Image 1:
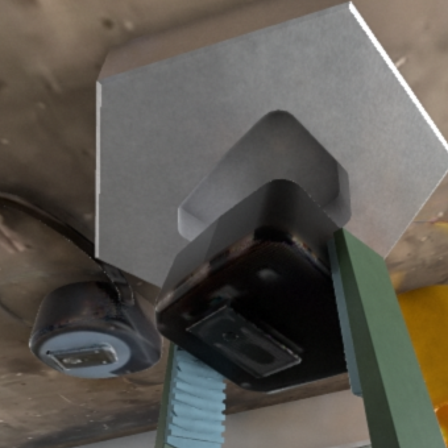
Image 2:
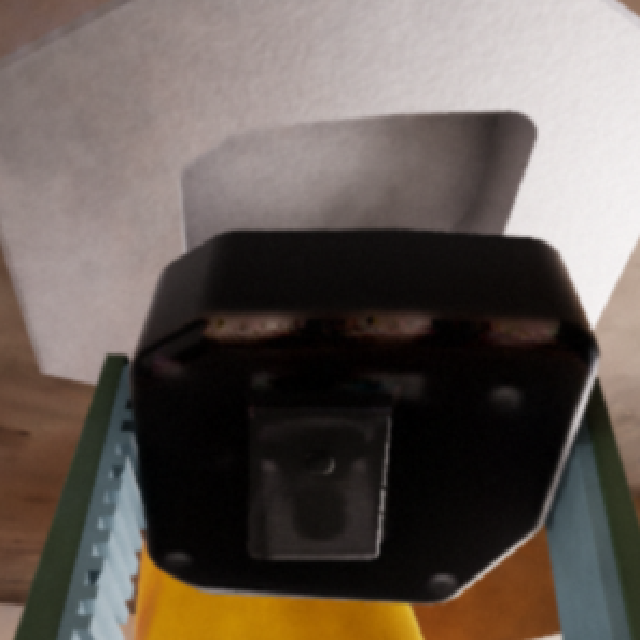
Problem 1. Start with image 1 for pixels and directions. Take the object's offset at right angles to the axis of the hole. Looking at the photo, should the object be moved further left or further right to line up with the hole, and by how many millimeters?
Further right, 4.4 mm

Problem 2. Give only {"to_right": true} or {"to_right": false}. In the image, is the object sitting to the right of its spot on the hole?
{"to_right": false}

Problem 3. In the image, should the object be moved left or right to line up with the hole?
Right

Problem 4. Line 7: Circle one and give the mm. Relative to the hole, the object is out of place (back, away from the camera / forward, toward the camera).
Back, away from the camera, 4.0 mm

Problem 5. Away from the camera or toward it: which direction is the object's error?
Away from the camera.

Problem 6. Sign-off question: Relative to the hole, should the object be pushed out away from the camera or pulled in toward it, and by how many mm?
In toward the camera, 4.0 mm

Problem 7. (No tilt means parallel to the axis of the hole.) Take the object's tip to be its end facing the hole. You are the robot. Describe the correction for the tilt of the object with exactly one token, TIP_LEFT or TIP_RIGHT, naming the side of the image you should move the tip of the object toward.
TIP_LEFT

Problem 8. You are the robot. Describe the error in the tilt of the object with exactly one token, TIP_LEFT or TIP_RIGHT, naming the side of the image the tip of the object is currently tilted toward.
TIP_RIGHT

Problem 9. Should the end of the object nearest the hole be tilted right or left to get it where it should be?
left

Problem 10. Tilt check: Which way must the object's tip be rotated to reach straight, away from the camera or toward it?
The tip must be rotated 5° toward the camera.
